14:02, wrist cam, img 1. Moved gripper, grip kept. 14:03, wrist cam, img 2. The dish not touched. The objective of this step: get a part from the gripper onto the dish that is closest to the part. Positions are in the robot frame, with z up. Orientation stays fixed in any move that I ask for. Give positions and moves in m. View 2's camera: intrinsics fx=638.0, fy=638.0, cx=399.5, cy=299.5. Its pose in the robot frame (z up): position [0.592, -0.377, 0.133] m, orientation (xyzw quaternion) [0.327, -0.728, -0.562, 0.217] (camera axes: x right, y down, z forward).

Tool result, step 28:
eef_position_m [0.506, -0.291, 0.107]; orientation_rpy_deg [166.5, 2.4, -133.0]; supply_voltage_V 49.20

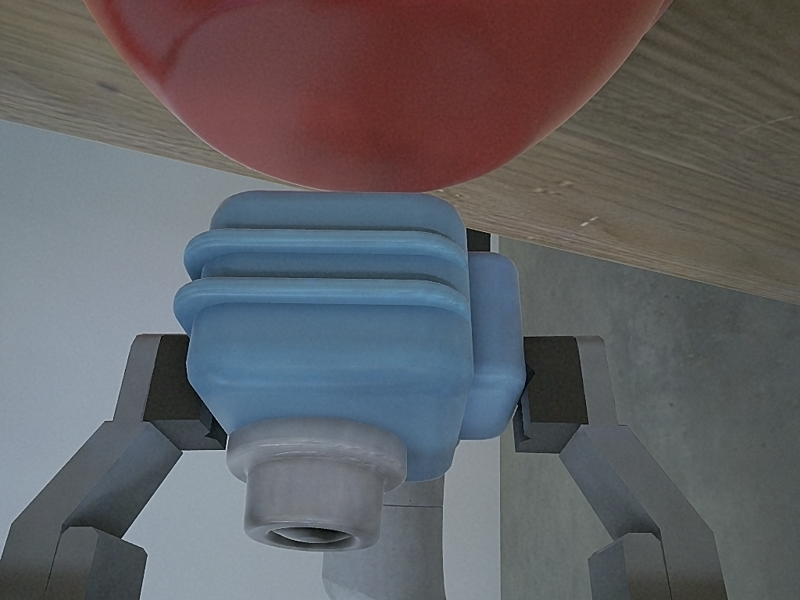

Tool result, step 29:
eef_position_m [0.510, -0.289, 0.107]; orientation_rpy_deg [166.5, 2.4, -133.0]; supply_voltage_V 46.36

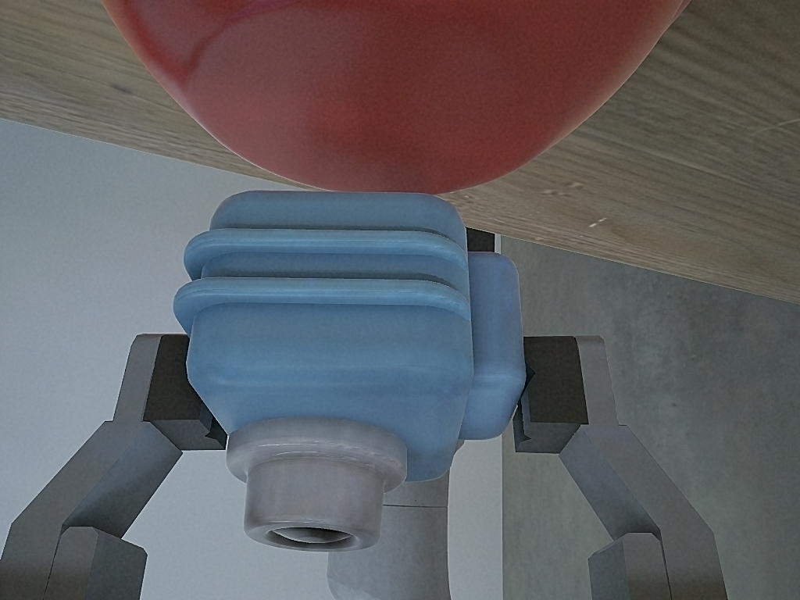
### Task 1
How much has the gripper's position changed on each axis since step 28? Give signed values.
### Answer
[0.004, 0.002, 0.000]
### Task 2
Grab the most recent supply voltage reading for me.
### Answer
46.36 V
